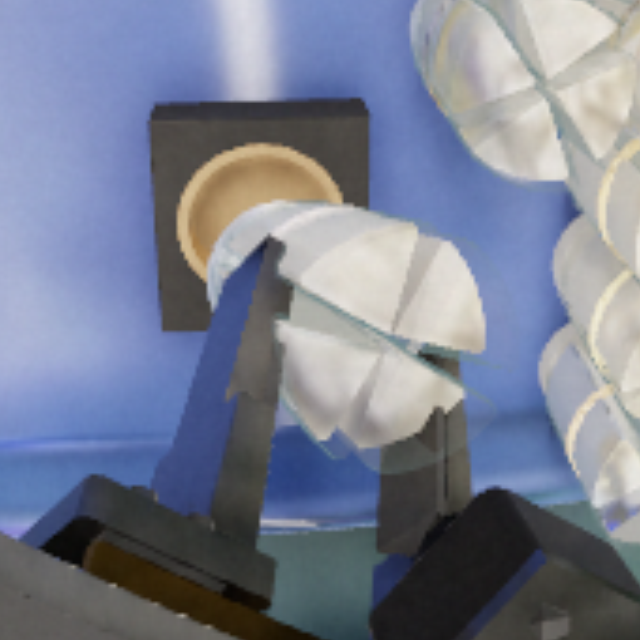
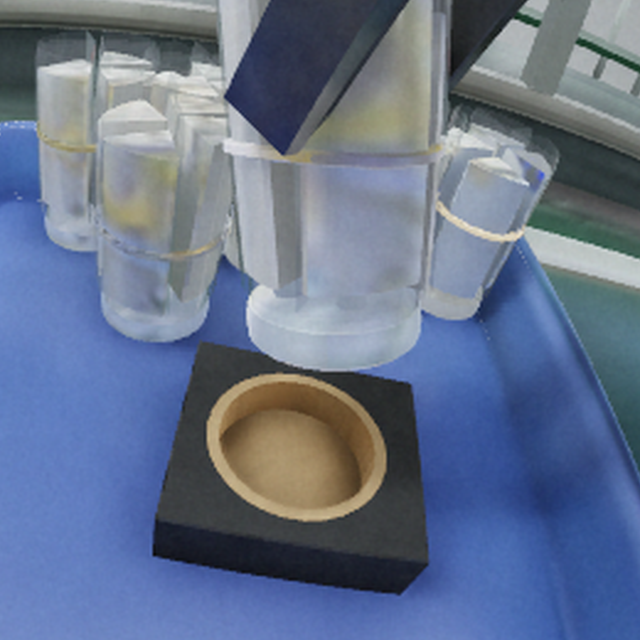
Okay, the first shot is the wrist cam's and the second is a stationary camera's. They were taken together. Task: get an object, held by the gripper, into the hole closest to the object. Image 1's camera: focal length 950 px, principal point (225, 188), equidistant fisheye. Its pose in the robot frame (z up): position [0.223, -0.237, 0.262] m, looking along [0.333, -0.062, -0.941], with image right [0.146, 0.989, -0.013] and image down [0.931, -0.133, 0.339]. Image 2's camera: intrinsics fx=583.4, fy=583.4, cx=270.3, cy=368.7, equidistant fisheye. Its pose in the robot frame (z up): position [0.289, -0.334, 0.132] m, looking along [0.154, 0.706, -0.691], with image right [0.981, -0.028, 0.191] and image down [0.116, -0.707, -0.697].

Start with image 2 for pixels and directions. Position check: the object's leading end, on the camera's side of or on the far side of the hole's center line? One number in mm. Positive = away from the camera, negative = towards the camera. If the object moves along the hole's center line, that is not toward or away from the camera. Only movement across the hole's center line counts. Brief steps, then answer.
Image 2: leading end at (334, 332), hole at (298, 440)
Image 1: leading end at (279, 275), hole at (261, 225)
Let g be the gap along the axis, d the offset away from image 2's camera, and s the offset to the right in image 2
s ≈ -0.9 mm
In image 2 it looks 24.2 mm out along the axis: 0.65 g + 0.76 d = 24.2
In image 1 it looks 3.7 mm across the axis (right is positive): 0.97 d - 0.25 s = 3.7
Solving: g = 33.0 mm, d = 3.6 mm
Answer: 3.6
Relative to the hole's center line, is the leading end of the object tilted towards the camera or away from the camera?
towards
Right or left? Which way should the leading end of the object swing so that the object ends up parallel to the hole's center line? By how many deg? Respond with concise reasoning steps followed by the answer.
Leading end at (334, 332)
30 mm back along its center line: (334, 193)
If it were straight, that would be at (375, 212)
The difference has a component of 46.2 px left
At about 5.29 px/mm, that's 46.2 / 5.29 = 8.7 mm
Its back end leans asin(8.7 / 30) = 17° that way, so its leading end points right
Answer: left, 17°
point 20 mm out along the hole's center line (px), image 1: (263, 254)
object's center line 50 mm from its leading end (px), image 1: (353, 319)
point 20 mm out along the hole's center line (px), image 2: (319, 386)
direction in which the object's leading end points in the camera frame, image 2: [0.04, 0.87, 0.49]
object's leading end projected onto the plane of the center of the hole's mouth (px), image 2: (299, 429)
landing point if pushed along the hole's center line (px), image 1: (274, 224)
